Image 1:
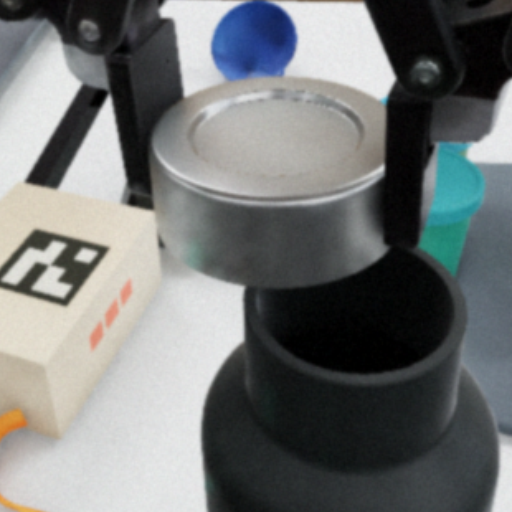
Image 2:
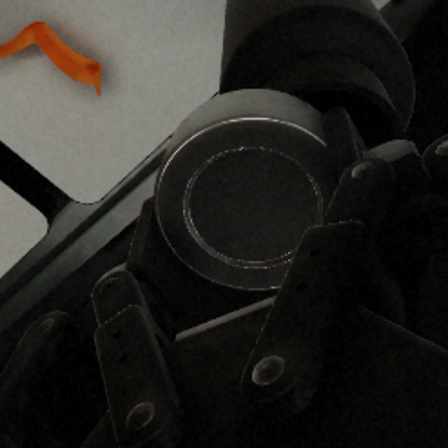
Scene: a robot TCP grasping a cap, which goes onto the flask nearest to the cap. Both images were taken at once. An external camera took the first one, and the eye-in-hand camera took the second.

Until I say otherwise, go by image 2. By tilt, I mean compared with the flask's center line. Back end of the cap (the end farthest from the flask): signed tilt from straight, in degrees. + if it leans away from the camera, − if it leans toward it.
-2°

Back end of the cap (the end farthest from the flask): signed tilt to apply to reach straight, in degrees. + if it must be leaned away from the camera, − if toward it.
2°

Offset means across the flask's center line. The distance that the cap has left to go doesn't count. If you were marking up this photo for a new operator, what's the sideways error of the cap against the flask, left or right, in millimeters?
Left, 23.3 mm

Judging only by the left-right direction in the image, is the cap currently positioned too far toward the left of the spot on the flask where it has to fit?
Yes

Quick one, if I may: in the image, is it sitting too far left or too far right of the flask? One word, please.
left

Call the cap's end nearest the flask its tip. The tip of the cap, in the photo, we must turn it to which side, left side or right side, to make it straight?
left

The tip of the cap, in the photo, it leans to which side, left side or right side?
right

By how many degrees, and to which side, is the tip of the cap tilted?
3° to the right
